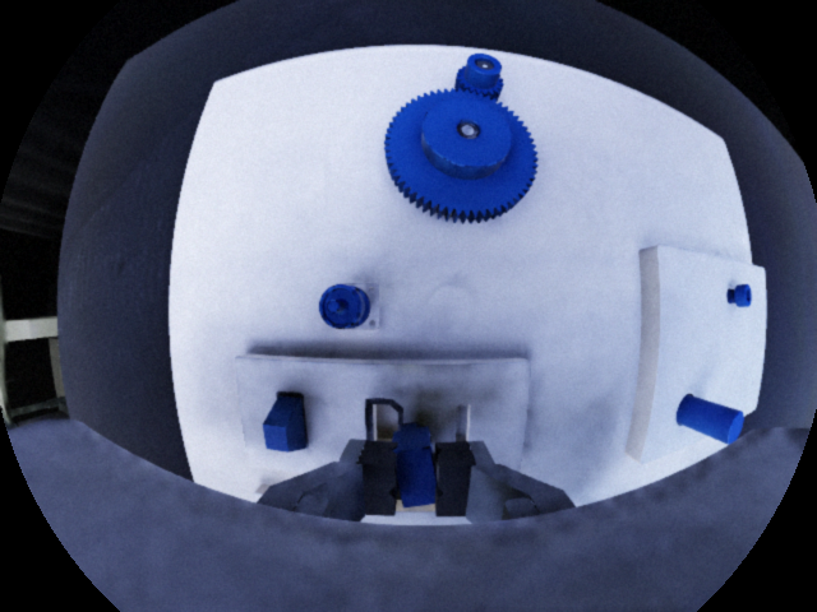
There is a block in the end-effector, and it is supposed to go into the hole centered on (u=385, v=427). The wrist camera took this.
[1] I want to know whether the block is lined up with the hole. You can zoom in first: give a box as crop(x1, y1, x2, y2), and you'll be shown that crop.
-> crop(340, 380, 480, 520)
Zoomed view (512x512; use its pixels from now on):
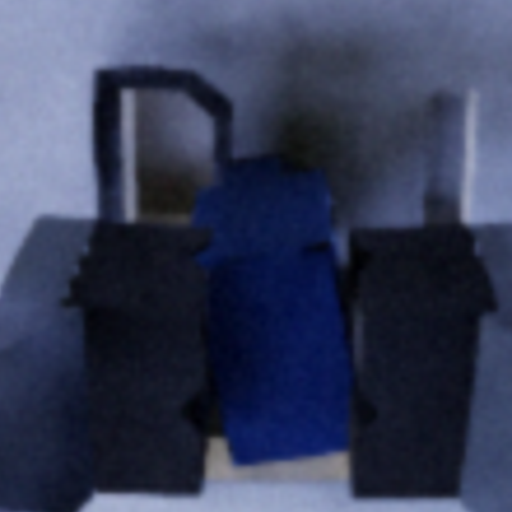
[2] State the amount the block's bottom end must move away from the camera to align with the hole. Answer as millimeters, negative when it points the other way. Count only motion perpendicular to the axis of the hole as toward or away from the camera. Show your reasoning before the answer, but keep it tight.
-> Leading end at (281, 230), hole at (167, 174)
Gap along the axis ≈ 2.0 mm
Pushed straight in, it lands at (281, 222)
Its miss has a component of 36.1 px away from the camera
Scale that way ≈ 8.64 px/mm
Offset = 36.1 / 8.64 = 4.2 mm
Final answer: -4.2
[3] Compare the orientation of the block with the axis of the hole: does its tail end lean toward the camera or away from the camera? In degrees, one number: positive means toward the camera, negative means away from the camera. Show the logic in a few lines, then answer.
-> Leading end at (281, 230)
20 mm back along its center line: (281, 328)
If it were straight, that would be at (283, 332)
The difference has a component of 4.3 px toward the camera
At about 9.72 px/mm, that's 4.3 / 9.72 = 0.4 mm
Its tail end leans asin(0.4 / 20) = 1° that way, so its leading end points away from the camera
Final answer: +1
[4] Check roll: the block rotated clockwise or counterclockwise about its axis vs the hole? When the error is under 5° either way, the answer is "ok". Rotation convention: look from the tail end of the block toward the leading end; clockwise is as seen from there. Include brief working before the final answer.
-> Across its leading end, its midline runs from (241, 236) to (321, 224)
Matched to the hole, that would run from (240, 230) to (321, 230)
So it's rolled about 10° counterclockwise
Final answer: counterclockwise
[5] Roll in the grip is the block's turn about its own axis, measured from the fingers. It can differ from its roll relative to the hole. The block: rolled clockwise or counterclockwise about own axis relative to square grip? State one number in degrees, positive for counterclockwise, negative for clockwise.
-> +11
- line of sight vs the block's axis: 25°
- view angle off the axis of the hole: 24°
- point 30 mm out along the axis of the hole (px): (131, 325)
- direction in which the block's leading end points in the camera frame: [0.03, 0.03, 1.00]
